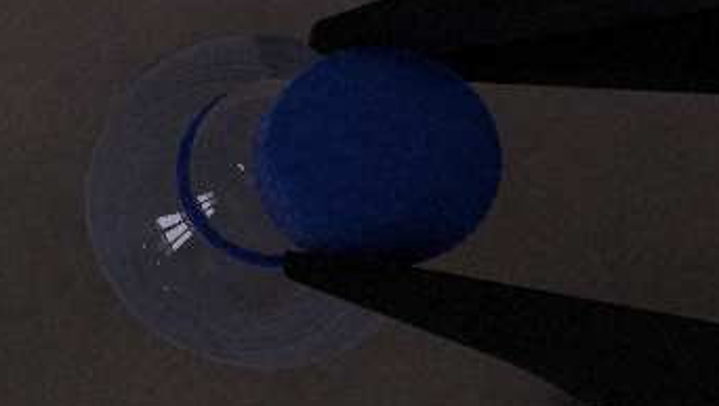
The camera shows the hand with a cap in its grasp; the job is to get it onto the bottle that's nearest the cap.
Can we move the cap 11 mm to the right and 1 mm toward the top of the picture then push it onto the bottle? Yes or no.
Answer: No. That move goes the wrong way. Shift the cap 11 mm to the left and 1 mm toward the top of the picture. Then guide it straight on.
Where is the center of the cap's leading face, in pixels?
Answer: [362, 164]
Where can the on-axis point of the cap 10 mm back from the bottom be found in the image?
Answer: [377, 154]
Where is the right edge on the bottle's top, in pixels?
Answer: [372, 161]
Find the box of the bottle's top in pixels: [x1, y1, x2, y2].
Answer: [191, 80, 371, 251]
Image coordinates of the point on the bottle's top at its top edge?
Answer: [273, 79]
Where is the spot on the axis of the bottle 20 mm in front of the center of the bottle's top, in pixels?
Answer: [296, 144]
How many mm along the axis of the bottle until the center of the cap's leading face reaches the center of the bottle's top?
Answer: Can't tell exactly from nearly end-on: probably 0 to 8 mm. A look from the side would help.
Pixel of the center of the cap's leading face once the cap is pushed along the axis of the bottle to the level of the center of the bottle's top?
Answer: [355, 168]
